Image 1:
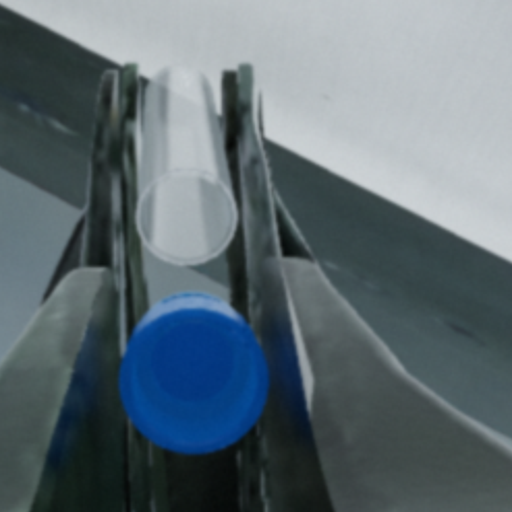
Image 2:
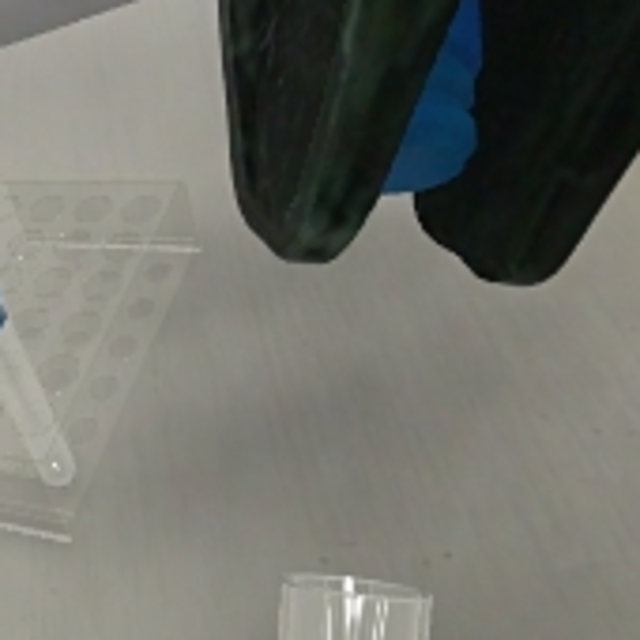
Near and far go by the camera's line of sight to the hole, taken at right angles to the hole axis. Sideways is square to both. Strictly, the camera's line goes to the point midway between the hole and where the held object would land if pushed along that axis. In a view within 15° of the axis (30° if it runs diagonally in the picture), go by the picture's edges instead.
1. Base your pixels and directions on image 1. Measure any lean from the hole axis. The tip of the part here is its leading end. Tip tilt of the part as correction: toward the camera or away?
As correction, the tip should be tilted 10° toward the camera.
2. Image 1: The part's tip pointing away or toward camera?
away
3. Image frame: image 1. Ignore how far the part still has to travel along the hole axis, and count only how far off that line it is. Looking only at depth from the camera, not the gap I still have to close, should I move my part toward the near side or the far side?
Toward the near side.
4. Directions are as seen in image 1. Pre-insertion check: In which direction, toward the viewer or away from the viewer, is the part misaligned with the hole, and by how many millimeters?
Away from the viewer, 2.8 mm
